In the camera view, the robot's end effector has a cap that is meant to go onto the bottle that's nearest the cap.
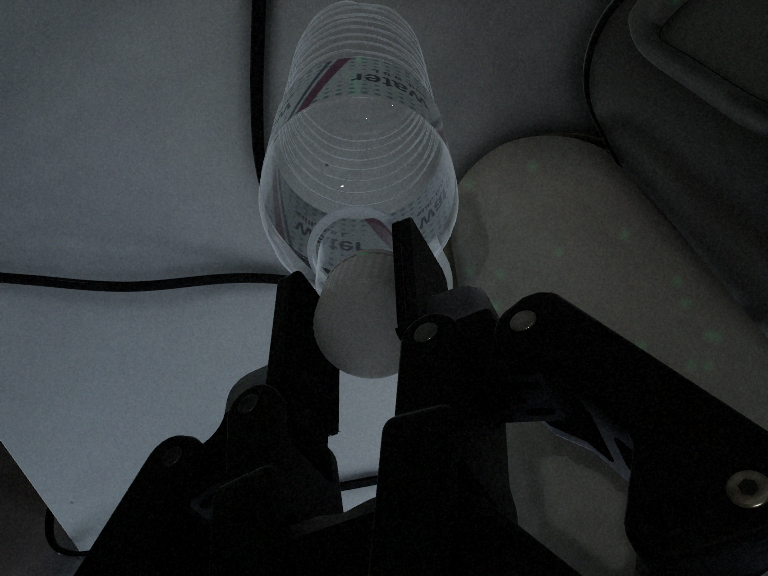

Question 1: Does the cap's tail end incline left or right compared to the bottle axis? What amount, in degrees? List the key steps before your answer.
Leading end at (376, 298)
10 mm back along its center line: (372, 316)
If it were straight, that would be at (377, 321)
The difference has a component of 4.7 px left
At about 4.09 px/mm, that's 4.7 / 4.09 = 1.1 mm
Its tail end leans asin(1.1 / 10) = 6° that way, so its leading end points right
Answer: Left, 6 degrees

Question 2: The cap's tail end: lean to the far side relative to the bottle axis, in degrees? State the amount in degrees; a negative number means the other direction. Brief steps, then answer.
If it were straight, the cap would be seen about 35° from end-on
It's seen about 26° from end-on
Its tail end leans 35 - 26 = 9° to the near side, so its leading end points to the far side
Answer: -9
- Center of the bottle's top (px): (357, 285)
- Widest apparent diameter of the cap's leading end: 107 px
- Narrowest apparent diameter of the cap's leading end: 96 px
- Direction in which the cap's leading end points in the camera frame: [0.09, -0.41, 0.91]
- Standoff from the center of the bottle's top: 5.9 mm
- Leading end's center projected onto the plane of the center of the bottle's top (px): (375, 285)
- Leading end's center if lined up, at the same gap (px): (357, 298)
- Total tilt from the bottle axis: 12 degrees
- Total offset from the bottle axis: 4.8 mm
